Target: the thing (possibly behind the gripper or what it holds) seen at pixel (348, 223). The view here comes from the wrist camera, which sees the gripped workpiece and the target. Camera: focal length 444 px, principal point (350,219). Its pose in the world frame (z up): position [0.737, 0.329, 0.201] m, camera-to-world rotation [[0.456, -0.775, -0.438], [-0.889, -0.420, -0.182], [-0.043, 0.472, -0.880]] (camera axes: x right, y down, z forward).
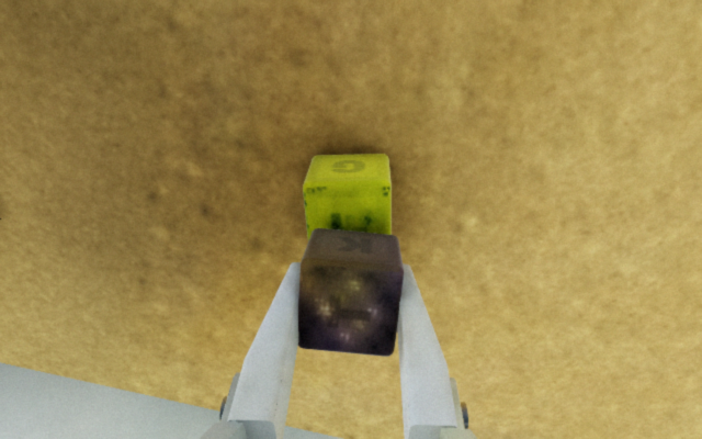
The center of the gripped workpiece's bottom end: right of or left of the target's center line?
Right
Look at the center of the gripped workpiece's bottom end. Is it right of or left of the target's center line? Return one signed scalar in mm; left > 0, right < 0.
-3
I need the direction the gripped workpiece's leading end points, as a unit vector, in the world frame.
[-0.16, -0.08, -0.98]
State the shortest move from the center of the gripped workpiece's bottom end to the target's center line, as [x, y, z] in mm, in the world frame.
[16.5, 10.7, 0.0]
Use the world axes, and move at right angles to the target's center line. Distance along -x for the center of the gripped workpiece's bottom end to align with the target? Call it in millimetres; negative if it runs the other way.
-16
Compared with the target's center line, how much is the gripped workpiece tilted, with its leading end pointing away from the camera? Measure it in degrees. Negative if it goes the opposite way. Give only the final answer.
10
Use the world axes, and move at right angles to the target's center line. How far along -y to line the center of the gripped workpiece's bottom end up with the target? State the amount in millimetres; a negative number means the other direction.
-11
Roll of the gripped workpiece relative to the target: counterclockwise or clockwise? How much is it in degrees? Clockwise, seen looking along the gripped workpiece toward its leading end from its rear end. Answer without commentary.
Clockwise, 7°
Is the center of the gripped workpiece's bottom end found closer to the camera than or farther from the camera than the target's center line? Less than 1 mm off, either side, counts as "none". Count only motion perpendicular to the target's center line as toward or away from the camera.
Farther
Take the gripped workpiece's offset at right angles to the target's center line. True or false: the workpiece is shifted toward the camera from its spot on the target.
False
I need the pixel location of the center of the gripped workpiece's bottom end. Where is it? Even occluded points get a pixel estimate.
(352,269)
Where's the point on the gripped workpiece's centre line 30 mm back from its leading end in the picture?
(349,302)
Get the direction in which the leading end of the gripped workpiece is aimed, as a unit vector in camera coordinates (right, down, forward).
[0.04, -0.31, 0.95]
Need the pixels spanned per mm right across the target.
2.4
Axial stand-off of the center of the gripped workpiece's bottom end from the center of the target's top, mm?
5 mm
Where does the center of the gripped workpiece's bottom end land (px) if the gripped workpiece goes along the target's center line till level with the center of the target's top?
(352,262)
